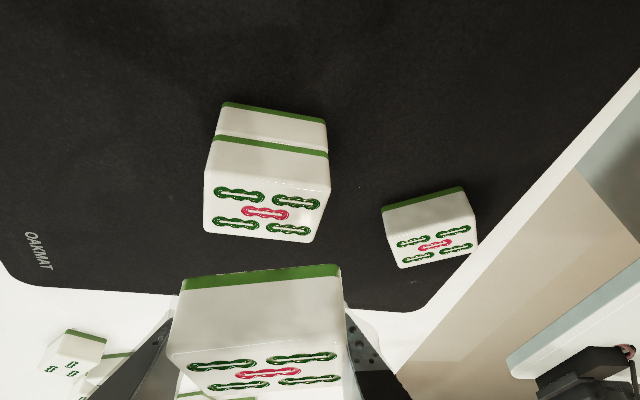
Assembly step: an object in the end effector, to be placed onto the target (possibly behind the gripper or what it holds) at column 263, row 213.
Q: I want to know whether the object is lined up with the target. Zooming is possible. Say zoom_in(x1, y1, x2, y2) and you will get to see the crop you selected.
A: zoom_in(120, 30, 490, 400)
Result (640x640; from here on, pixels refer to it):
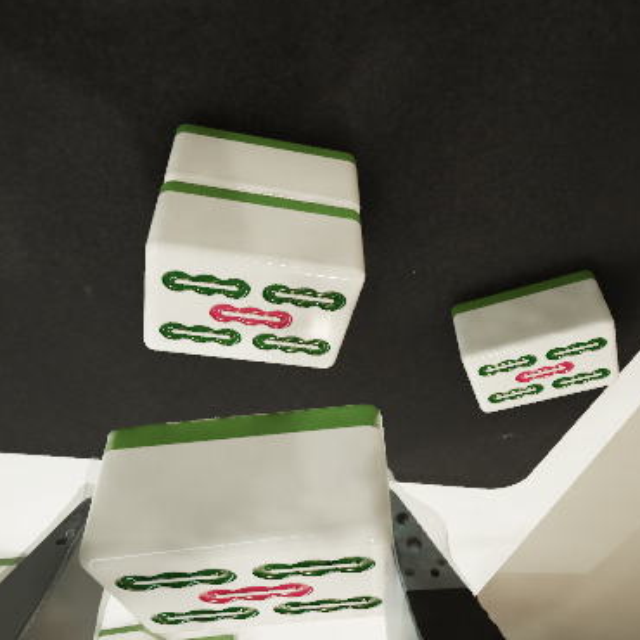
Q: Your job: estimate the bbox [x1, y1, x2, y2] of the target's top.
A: [141, 244, 367, 373]
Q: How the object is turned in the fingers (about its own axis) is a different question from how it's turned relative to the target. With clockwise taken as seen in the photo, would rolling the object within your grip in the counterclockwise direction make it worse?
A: Yes
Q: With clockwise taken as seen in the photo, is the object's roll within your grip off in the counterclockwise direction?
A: Yes
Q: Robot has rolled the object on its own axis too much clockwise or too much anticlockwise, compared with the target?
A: anticlockwise
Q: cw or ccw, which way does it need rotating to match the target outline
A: cw
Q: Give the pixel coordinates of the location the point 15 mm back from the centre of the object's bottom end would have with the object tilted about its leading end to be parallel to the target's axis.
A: (256, 550)
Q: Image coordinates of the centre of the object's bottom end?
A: (261, 464)
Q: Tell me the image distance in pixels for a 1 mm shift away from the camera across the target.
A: 3.1
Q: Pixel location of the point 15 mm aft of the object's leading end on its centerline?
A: (256, 549)
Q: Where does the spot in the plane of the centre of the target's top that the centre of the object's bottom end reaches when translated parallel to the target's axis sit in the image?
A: (269, 316)
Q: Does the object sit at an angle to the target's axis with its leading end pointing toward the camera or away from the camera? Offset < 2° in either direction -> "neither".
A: neither
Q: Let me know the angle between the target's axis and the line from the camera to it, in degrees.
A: 49
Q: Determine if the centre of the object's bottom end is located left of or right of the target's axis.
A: right
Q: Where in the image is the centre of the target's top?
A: (248, 316)
